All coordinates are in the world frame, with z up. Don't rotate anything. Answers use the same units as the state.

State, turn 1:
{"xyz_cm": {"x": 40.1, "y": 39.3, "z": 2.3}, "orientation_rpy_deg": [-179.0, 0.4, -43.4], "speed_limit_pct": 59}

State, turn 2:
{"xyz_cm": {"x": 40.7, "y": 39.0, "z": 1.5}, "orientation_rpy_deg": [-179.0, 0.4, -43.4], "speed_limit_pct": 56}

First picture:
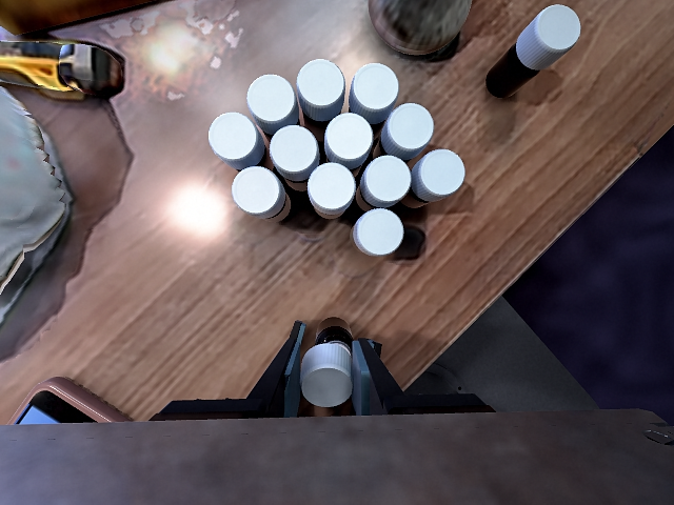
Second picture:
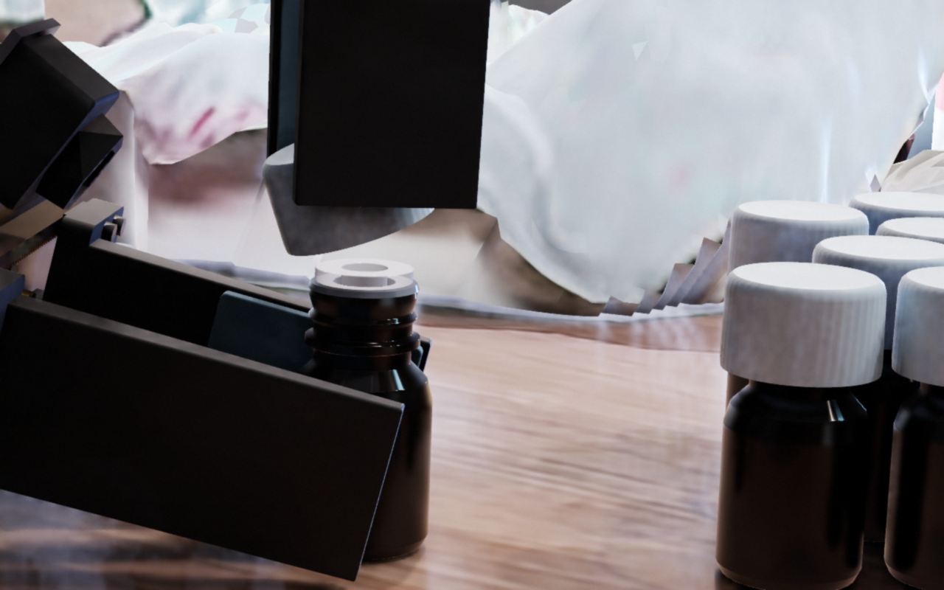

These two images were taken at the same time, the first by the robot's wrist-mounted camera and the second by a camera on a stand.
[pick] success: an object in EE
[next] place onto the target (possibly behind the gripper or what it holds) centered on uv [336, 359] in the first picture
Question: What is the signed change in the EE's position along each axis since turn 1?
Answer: {"x": 0.6, "y": -0.3, "z": -0.8}

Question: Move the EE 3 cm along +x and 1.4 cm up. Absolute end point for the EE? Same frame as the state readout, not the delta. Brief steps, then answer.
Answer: Now at {"x": 40.7, "y": 39.0, "z": 1.5}
Move by {"x": 3.0, "y": 0.0, "z": 1.4}
x: 40.7 + 3.0 = 43.7
y: 39.0 + 0.0 = 39.0
z: 1.5 + 1.4 = 2.9
Final answer: {"x": 43.7, "y": 39.0, "z": 2.9}
